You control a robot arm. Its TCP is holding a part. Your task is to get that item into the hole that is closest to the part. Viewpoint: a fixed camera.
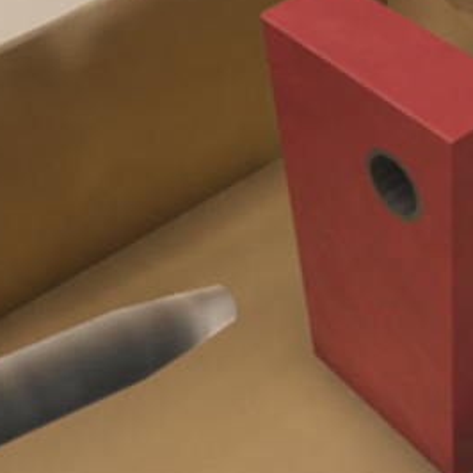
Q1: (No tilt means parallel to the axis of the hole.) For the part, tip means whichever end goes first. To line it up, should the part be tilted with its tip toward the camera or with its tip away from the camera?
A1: Tilt it 10° with its tip toward the camera.
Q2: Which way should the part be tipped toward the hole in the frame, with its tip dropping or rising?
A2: rising
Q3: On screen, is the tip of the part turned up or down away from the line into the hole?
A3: down
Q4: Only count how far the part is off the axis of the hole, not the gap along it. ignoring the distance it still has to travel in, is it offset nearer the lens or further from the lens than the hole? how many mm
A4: further from the lens, 2 mm
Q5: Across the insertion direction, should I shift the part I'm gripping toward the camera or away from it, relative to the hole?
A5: I should shift it toward the camera.
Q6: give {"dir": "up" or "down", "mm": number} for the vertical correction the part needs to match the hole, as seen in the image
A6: {"dir": "up", "mm": 1}
